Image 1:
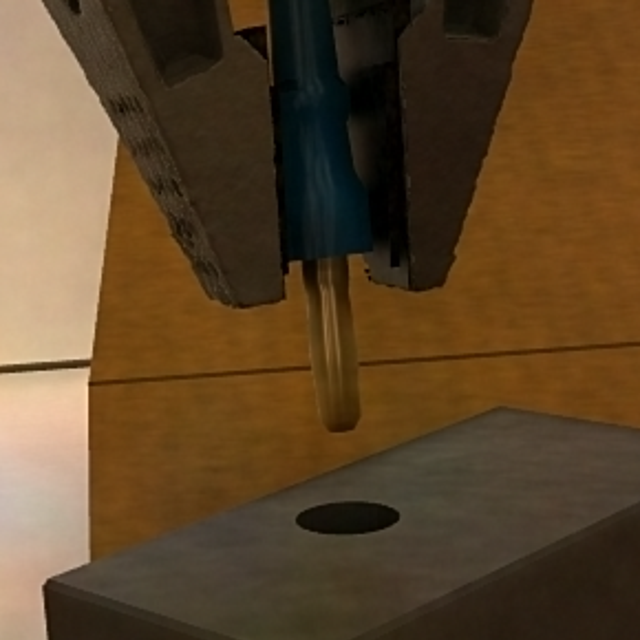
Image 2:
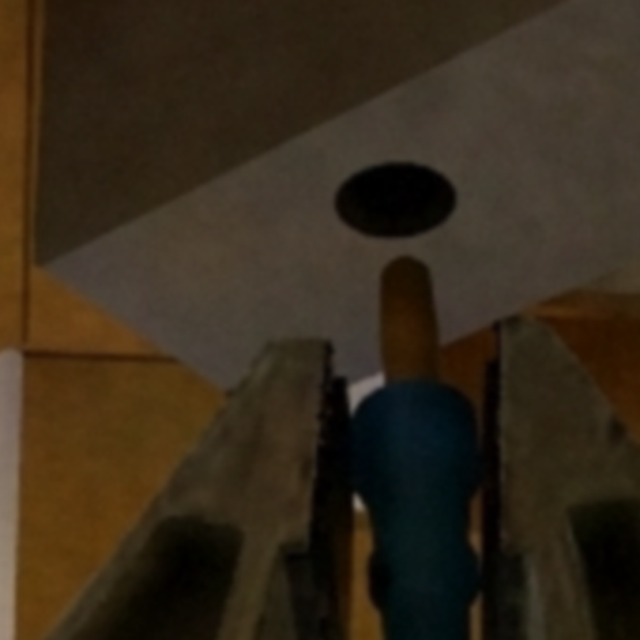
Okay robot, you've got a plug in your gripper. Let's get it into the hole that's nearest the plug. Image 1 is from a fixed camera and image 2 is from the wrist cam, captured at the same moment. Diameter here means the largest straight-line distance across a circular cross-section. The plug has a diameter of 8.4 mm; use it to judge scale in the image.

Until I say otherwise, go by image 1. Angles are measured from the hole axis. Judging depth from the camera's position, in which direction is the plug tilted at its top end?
Away from the camera's position
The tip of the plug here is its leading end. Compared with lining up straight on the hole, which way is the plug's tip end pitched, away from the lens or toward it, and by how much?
Toward the lens, 10°
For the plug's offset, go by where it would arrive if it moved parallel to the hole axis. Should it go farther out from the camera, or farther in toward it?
Farther in toward the camera, 1.8 mm.
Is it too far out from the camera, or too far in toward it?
Too far out from the camera, 1.8 mm.
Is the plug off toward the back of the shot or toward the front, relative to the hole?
Toward the back
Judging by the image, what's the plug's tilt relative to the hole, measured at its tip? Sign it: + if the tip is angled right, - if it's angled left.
3°
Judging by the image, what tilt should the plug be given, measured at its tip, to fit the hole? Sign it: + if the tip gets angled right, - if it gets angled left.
-3°
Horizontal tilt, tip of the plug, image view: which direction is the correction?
Left
